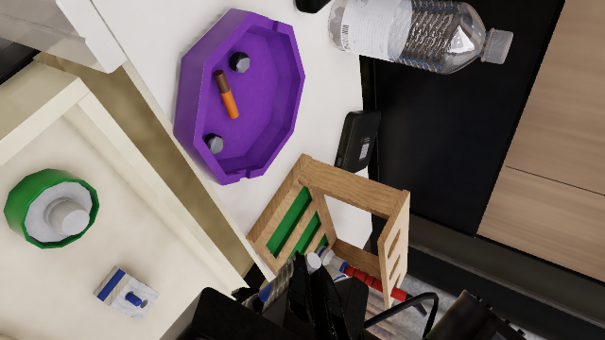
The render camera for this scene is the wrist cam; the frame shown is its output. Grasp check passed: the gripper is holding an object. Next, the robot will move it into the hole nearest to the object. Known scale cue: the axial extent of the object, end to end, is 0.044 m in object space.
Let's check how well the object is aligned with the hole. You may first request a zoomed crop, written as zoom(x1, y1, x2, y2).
zoom(200, 240, 300, 340)
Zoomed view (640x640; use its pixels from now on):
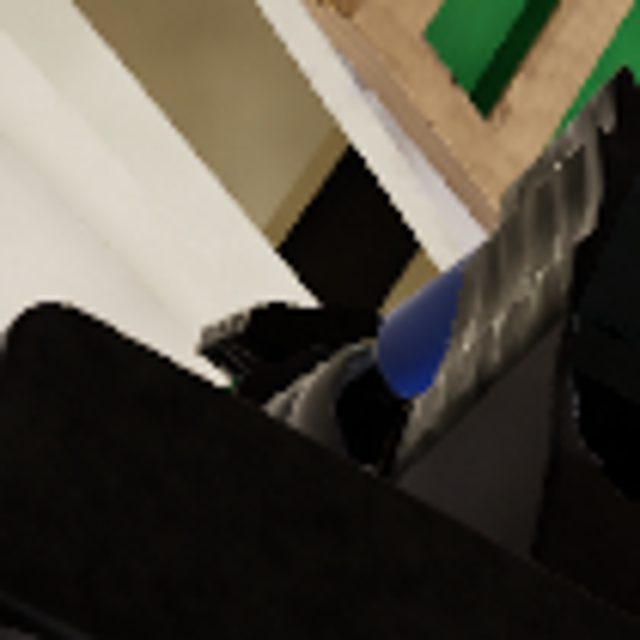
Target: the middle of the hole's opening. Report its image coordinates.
(394, 413)
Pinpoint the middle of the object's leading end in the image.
(414, 358)
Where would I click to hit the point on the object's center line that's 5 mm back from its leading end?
(446, 335)
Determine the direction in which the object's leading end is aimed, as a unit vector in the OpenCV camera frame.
[-0.60, 0.58, 0.56]
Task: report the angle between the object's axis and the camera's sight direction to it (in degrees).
40
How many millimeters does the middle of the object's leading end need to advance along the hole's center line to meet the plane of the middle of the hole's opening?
10 mm
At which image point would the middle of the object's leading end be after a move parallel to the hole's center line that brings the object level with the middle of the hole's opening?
(371, 388)
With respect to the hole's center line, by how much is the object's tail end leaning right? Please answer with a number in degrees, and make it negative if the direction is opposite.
10
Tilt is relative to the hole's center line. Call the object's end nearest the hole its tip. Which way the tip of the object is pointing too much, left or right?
It points too much to the left.
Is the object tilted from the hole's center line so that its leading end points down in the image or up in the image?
Down
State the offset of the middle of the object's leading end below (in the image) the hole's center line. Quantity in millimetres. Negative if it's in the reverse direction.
-2
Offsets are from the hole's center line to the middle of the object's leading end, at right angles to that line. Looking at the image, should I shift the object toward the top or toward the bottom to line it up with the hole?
Shift it toward the bottom of the image.
